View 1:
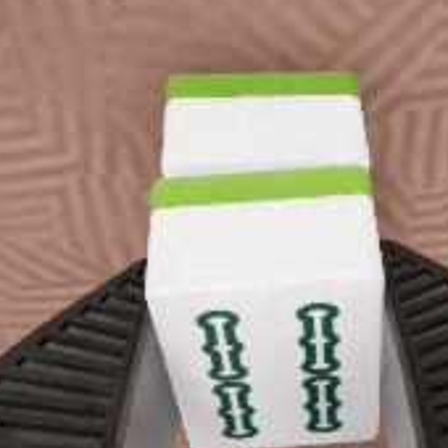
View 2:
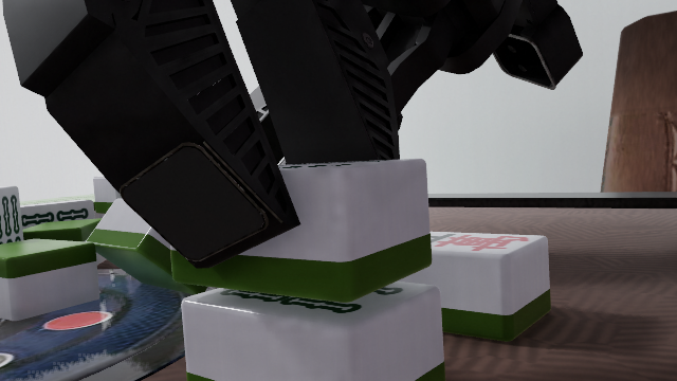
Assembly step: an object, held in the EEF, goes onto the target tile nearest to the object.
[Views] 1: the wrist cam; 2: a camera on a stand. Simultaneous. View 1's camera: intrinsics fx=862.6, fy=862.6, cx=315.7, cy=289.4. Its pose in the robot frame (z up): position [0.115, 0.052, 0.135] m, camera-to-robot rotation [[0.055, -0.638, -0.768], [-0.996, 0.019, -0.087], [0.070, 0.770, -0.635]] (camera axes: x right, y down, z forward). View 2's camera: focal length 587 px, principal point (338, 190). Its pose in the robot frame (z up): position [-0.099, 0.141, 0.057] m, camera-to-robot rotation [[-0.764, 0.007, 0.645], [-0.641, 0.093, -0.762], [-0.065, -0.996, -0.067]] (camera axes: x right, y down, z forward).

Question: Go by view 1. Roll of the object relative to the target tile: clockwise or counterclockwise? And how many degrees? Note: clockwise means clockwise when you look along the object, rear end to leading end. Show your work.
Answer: Across its leading end, its midline runs from (175, 272) to (366, 258)
Matched to the target tile, that would run from (174, 268) to (366, 263)
So it's rolled about 4° counterclockwise
Answer: Counterclockwise, 4°

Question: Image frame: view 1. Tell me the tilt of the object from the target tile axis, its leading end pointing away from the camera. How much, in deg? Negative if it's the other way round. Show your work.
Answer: If it were straight, the object would be seen about 49° from end-on
It's seen about 49° from end-on
Its rear end leans 49 - 49 = 0°
Answer: 0

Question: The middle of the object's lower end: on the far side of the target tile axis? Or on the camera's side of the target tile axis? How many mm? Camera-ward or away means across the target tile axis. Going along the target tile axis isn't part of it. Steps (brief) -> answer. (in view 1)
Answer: View 1: leading end at (271, 265), target tile at (268, 258)
View 2: leading end at (302, 275), target tile at (308, 291)
Let g be the gap along the axis, d the offset away from view 1's camera, and s the offset to the right in view 1
s ≈ 0.5 mm
In view 1 it looks 1.4 mm out along the axis: 0.75 g + 0.67 d = 1.4
In view 2 it looks 3.7 mm out along the axis: 0.97 g - 0.15 d + 0.17 s = 3.7
Solving: g = 3.5 mm, d = -1.8 mm
Answer: Camera's side, 1.8 mm
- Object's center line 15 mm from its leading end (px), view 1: (273, 330)
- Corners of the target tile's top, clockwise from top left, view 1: (159, 162), (372, 157), (353, 333), (184, 339)
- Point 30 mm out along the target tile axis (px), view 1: (274, 391)
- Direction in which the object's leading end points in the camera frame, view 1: [-0.07, -0.77, 0.63]
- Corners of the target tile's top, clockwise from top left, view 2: (175, 298), (284, 267), (444, 284), (345, 328)
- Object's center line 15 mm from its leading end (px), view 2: (298, 209)
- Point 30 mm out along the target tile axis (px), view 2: (299, 158)
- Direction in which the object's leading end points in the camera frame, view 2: [0.06, 1.00, 0.07]
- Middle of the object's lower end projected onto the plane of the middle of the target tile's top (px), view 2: (303, 289)
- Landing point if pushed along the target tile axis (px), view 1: (270, 251)
